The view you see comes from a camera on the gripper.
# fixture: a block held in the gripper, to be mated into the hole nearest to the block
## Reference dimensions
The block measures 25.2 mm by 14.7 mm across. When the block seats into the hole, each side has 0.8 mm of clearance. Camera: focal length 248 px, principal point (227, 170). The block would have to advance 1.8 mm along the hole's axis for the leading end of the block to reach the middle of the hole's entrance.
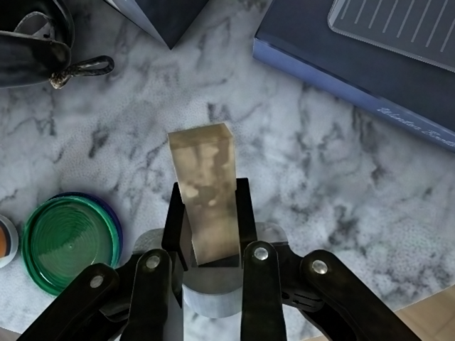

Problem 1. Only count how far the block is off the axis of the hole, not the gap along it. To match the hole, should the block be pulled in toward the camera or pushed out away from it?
Pulled in

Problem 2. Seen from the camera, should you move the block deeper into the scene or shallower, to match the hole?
Shallower

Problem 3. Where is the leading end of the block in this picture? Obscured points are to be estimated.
(216, 249)

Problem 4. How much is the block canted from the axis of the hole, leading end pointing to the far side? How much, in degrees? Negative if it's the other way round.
5.4

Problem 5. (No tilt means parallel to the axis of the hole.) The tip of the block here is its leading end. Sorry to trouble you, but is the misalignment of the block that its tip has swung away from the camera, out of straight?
Yes

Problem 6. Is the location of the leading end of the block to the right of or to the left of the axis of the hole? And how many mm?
0.8 mm right

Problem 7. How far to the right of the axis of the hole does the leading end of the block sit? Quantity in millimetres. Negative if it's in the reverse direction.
0.8

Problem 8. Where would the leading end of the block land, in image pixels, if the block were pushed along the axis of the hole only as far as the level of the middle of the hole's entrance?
(217, 251)

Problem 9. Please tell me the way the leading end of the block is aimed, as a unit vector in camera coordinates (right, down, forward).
[0.07, 0.81, 0.59]

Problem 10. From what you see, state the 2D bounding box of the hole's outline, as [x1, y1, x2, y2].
[191, 244, 239, 267]

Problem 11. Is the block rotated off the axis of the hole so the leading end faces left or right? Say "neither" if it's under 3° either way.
neither

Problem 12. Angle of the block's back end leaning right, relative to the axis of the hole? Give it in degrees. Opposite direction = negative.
0.6

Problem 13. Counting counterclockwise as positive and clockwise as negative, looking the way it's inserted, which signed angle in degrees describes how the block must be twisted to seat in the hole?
-18.9°

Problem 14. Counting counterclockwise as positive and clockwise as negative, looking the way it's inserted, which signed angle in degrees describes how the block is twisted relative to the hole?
18.9°

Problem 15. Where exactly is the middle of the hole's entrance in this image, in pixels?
(216, 255)

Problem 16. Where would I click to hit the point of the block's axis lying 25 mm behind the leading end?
(212, 219)

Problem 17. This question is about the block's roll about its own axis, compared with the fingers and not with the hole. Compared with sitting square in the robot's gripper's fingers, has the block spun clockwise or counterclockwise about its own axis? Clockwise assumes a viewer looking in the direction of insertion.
Counterclockwise
